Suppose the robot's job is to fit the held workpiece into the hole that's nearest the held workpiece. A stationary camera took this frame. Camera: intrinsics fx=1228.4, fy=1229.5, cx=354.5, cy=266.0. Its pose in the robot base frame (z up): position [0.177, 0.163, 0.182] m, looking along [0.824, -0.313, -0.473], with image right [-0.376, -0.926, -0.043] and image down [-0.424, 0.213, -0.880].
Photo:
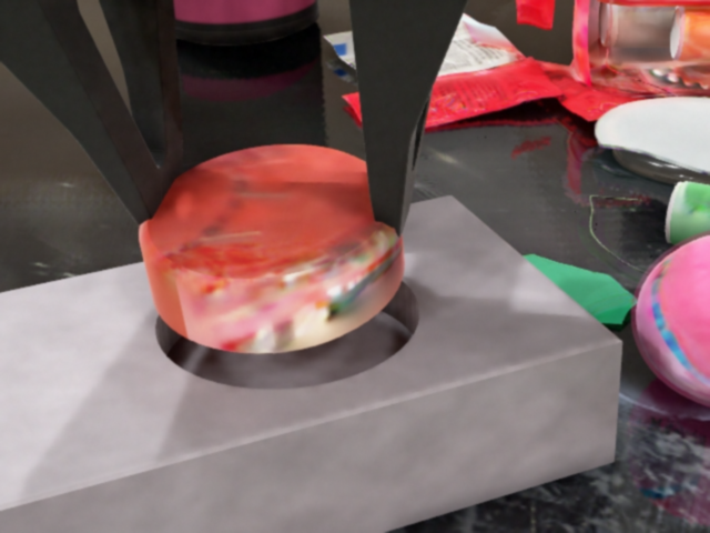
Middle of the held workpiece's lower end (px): (279, 278)
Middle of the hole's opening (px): (287, 315)
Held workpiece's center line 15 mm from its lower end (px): (269, 218)
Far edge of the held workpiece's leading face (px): (273, 211)
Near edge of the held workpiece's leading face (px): (286, 357)
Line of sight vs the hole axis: 60°
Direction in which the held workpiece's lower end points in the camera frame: [0.09, 0.81, 0.58]
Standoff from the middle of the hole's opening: 6.2 mm
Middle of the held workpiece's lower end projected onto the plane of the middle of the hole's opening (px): (281, 304)
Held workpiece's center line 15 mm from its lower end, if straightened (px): (273, 213)
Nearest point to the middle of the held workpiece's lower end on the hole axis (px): (285, 288)

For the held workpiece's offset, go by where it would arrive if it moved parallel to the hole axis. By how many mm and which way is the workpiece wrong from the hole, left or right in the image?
1.2 mm left

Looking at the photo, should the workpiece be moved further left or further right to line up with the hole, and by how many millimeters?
Further right, 1.2 mm

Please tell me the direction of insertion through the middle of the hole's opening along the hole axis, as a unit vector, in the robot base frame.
[0.00, 0.00, -1.00]

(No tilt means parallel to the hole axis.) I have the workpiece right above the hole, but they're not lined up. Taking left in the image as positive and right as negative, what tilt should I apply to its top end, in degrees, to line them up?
-3°

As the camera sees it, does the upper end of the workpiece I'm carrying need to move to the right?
Yes

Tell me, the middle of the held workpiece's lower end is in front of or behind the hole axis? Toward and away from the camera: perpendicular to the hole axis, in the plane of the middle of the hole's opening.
Behind

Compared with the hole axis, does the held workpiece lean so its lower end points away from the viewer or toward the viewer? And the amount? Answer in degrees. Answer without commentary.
Away, 7°

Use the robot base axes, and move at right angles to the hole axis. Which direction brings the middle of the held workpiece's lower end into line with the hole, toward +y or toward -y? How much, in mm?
+y, 0.1 mm

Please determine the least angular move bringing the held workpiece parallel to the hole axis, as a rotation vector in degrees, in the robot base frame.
[5, 6, 0]
